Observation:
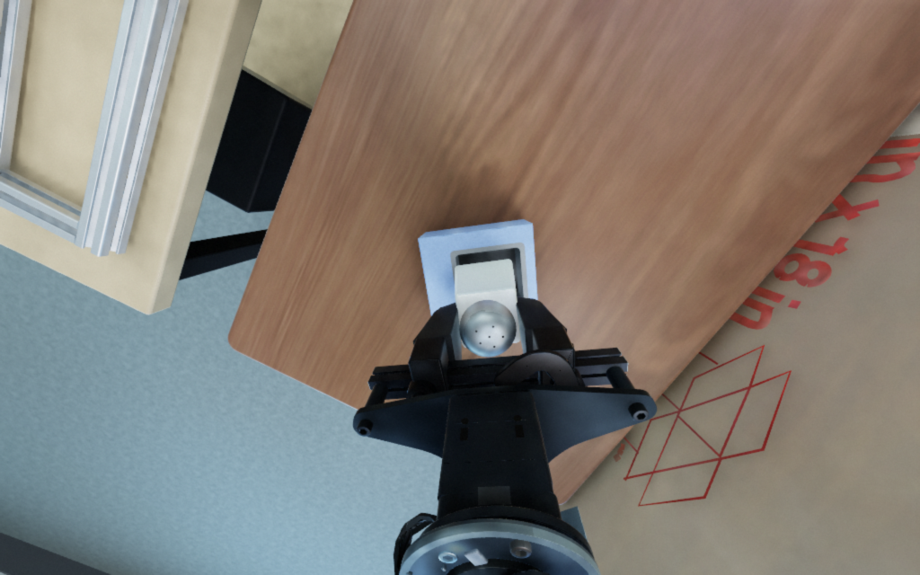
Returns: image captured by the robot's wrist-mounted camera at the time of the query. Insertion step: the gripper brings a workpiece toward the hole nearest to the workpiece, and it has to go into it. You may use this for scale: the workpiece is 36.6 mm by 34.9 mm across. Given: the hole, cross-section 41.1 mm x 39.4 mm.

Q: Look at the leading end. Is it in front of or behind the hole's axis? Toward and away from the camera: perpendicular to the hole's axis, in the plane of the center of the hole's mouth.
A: behind

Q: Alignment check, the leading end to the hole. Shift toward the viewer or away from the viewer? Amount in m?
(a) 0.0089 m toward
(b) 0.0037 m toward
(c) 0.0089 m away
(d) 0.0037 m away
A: b

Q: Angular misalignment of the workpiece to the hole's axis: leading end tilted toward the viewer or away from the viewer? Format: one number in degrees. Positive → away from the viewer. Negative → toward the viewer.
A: 0.7

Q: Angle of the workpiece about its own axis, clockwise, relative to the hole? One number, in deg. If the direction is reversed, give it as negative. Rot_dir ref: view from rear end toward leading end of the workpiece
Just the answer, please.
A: -0.6
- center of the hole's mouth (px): (490, 280)
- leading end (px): (486, 287)
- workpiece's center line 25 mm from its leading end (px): (487, 300)
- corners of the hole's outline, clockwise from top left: (455, 255), (519, 247), (524, 305), (463, 312)
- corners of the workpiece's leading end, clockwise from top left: (454, 265), (511, 258), (516, 309), (462, 315)
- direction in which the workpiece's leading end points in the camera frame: [0.06, -0.28, 0.96]
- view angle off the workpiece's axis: 16.4°
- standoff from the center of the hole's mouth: 0.0013 m
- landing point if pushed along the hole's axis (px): (485, 287)
